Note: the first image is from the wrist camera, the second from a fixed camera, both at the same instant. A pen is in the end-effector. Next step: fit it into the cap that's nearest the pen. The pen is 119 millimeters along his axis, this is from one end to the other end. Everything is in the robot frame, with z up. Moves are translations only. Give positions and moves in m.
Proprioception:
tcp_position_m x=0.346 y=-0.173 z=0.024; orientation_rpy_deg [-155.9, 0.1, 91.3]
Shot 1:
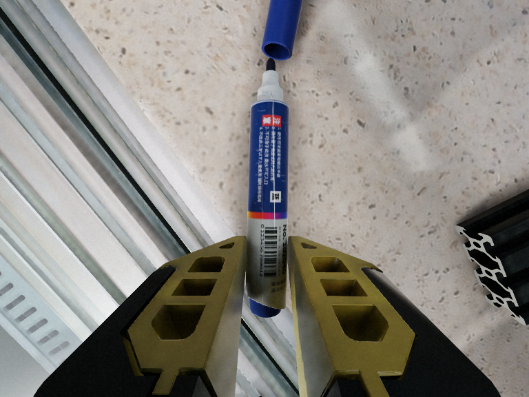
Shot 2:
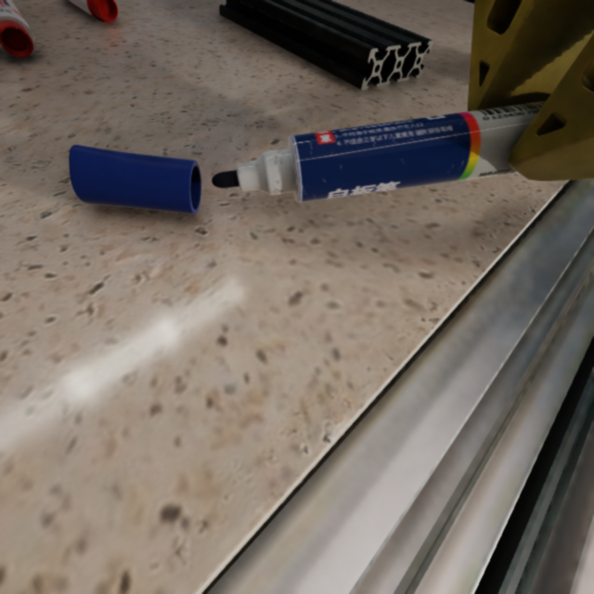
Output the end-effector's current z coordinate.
0.024 m
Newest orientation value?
[-155.9, 0.1, 91.3]
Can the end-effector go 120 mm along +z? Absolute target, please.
x=0.346 y=-0.173 z=0.144
